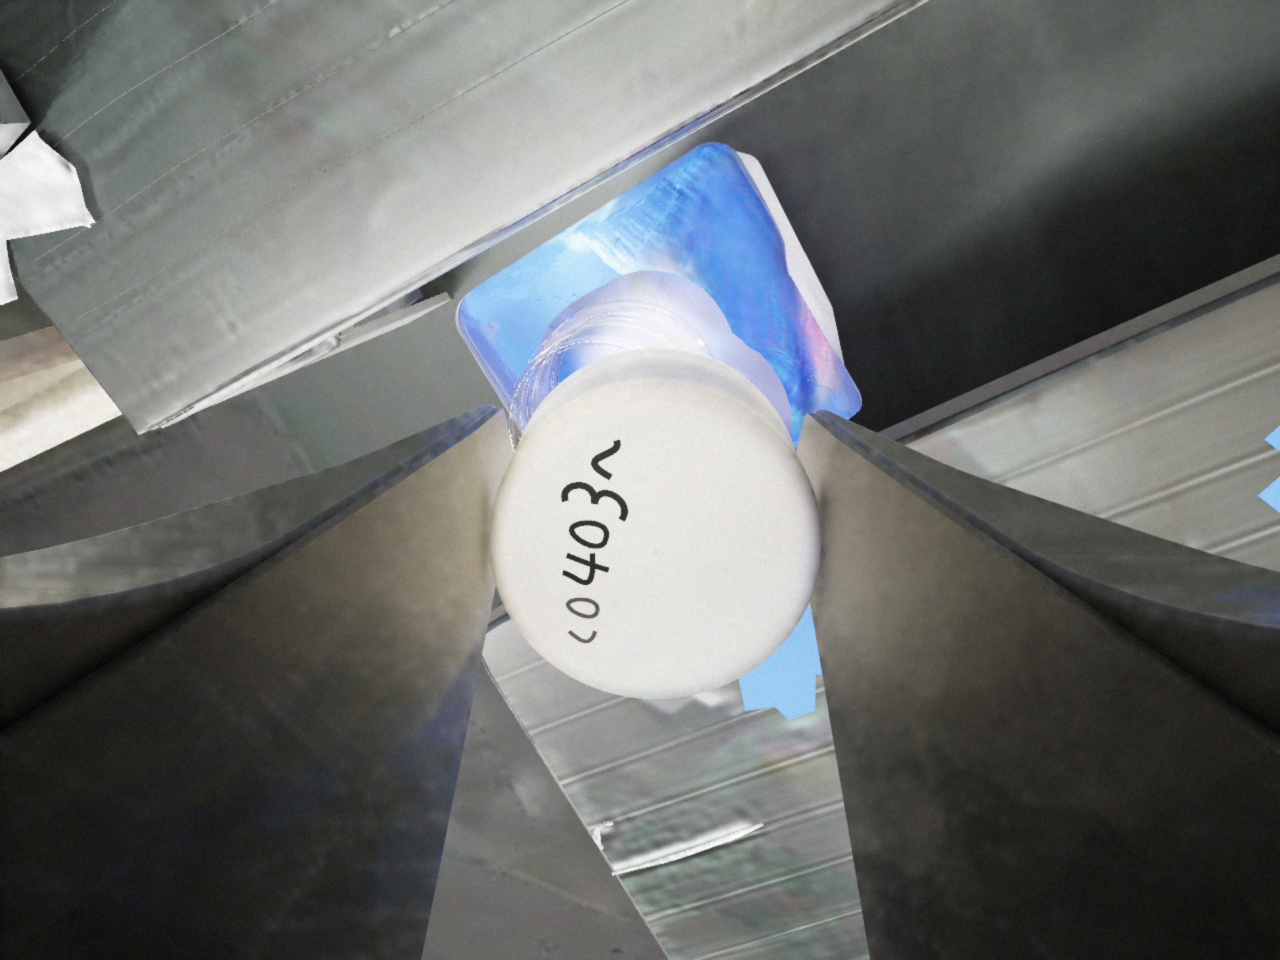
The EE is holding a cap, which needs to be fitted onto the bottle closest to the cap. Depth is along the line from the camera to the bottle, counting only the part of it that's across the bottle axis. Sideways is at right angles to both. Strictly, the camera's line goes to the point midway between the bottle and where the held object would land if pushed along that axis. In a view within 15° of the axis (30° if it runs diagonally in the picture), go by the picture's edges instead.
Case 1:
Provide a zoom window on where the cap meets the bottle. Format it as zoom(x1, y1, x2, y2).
zoom(440, 170, 1020, 750)
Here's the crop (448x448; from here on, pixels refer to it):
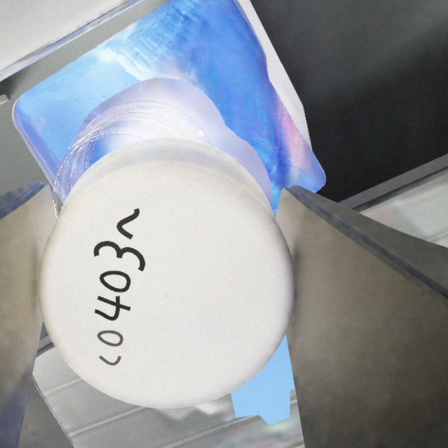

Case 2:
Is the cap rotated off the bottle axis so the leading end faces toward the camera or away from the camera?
away

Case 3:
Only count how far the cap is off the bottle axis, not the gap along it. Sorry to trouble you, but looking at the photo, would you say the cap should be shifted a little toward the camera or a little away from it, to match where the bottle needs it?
away

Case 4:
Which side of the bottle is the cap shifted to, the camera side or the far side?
The camera side, 7.8 mm.
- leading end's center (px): (166, 247)
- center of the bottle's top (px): (119, 200)
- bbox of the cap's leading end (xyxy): [56, 136, 276, 348]
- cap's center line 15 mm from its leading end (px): (166, 273)
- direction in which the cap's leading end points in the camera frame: [0.02, -0.27, 0.96]
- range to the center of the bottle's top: 15.4 cm
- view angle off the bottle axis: 21°

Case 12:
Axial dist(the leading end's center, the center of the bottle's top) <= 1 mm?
no
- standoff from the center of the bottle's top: 29.5 mm
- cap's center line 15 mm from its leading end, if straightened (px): (152, 279)
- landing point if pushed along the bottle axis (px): (186, 201)
